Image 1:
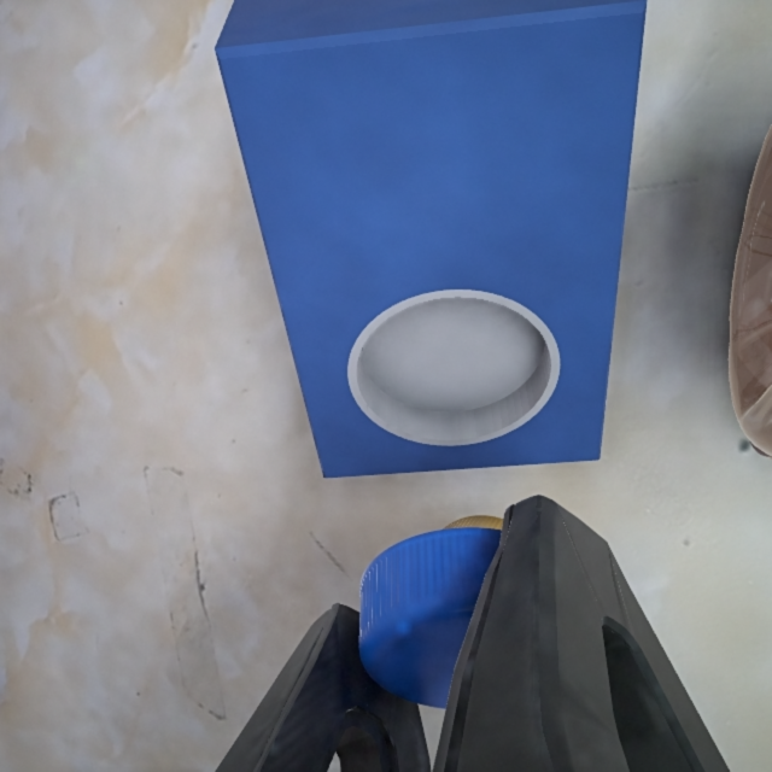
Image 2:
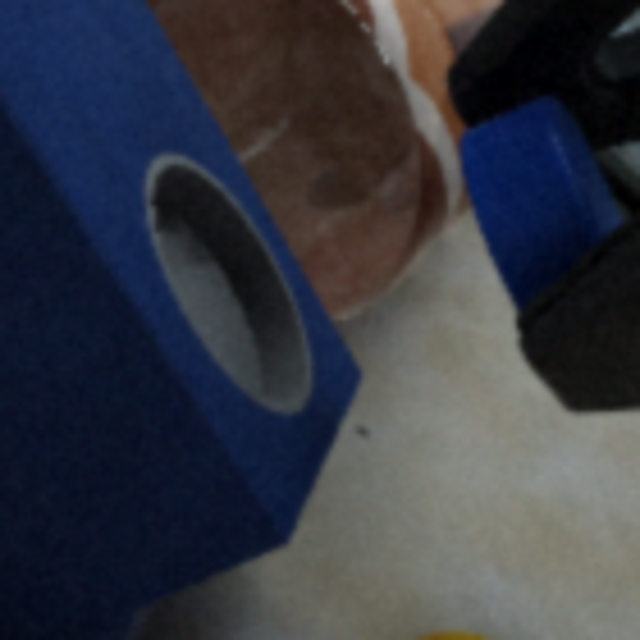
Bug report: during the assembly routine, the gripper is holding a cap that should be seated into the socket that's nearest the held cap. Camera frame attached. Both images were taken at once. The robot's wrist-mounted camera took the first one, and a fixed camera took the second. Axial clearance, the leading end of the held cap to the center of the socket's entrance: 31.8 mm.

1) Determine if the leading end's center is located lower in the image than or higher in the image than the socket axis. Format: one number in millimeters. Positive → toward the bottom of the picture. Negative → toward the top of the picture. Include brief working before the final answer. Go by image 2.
Leading end at (518, 254), socket at (235, 285)
Gap along the axis ≈ 31.8 mm
Pushed straight in, it lands at (284, 366)
Its miss has a component of 94.1 px toward the bottom of the picture
Scale that way ≈ 8.54 px/mm
Offset = 94.1 / 8.54 = 11.0 mm
=> 11.0
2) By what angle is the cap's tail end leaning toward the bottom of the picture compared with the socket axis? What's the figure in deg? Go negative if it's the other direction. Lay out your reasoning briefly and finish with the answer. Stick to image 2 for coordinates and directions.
Leading end at (518, 254)
10 mm back along its center line: (598, 218)
If it were straight, that would be at (597, 217)
The difference has a component of 1.4 px toward the bottom of the picture
At about 9.01 px/mm, that's 1.4 / 9.01 = 0.2 mm
Its tail end leans asin(0.2 / 10) = 1° that way, so its leading end points toward the top of the picture
=> 1
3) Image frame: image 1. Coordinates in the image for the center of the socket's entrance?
(453, 374)
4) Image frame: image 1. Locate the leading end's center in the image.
(467, 590)
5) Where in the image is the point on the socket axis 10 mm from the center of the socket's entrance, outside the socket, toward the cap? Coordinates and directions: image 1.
(456, 420)
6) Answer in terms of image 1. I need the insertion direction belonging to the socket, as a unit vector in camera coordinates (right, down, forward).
[0.01, -0.69, 0.72]
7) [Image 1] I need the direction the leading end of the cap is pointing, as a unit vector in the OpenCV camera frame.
[0.03, -0.70, 0.71]
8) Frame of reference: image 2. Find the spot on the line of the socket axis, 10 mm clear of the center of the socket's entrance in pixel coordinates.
(307, 249)
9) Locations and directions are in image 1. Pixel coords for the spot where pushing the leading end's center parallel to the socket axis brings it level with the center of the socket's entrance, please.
(455, 423)
